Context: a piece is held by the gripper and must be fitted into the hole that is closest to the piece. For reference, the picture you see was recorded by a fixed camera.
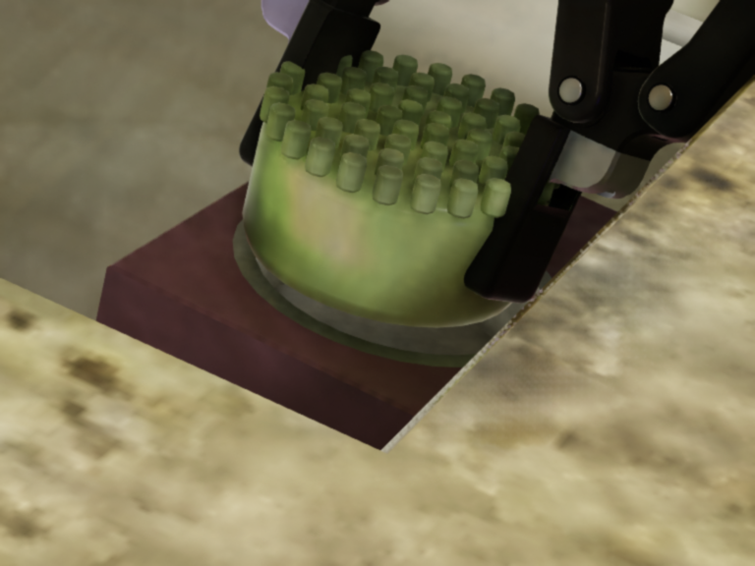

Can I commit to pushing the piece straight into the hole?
No. Shift the piece 4.5 mm right and 4.4 mm farther from the camera. Then slide it straight in.
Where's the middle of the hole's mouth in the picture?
(399, 274)
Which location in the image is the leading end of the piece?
(380, 262)
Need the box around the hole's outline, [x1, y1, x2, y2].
[255, 199, 542, 355]
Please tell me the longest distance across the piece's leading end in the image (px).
277
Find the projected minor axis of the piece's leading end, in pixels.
123
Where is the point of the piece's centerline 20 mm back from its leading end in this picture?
(402, 178)
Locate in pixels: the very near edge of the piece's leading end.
(363, 324)
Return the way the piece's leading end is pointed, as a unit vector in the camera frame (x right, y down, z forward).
[-0.22, 0.86, 0.45]
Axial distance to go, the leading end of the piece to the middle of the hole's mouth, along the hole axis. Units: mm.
4.0 mm
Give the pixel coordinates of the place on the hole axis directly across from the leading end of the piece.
(404, 258)
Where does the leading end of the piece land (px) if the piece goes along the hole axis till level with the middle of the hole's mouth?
(376, 278)
